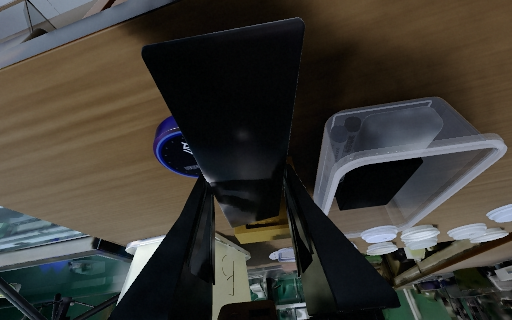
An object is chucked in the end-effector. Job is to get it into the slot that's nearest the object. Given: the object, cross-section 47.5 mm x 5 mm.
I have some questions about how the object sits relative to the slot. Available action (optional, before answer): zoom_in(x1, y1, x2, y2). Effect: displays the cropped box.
zoom_in(160, 80, 350, 270)
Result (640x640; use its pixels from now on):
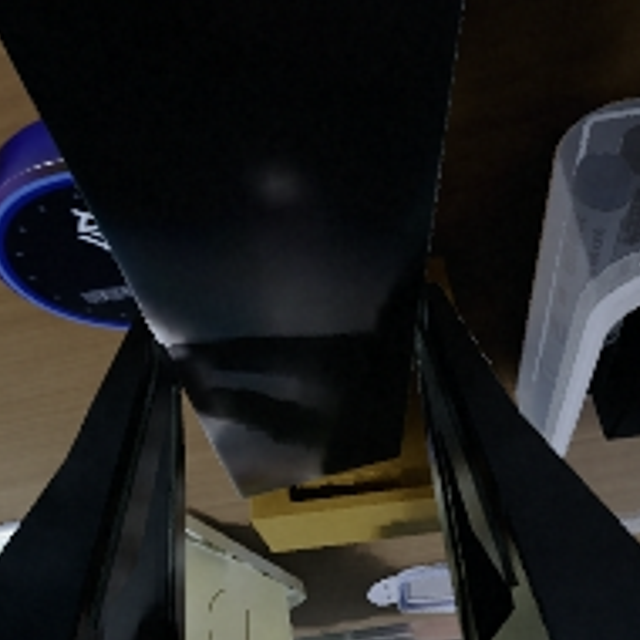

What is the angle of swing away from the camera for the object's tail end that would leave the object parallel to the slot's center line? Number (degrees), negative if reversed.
5

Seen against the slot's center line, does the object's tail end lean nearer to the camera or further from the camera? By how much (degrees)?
Nearer, 5°

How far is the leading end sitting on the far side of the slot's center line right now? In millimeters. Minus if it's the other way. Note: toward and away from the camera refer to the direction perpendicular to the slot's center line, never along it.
5.2

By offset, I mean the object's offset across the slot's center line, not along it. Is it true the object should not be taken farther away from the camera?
Yes

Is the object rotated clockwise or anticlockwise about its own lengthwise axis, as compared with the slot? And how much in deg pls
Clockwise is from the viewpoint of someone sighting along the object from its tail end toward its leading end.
Anticlockwise, 10°

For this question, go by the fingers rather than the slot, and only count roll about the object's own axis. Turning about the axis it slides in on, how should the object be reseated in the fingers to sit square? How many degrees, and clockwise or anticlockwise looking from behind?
10 degrees clockwise

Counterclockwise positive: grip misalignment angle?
+10°
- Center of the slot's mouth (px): [370, 482]
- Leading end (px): [319, 471]
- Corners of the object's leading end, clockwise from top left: [237, 484], [396, 442], [401, 458], [240, 501]
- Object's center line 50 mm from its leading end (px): [309, 407]
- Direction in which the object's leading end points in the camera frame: [0.04, 0.52, 0.85]

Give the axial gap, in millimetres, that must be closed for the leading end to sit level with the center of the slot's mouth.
Hard to tell at this size: about 0 to 24 mm. A closer look would help.
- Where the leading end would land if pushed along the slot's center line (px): [323, 480]
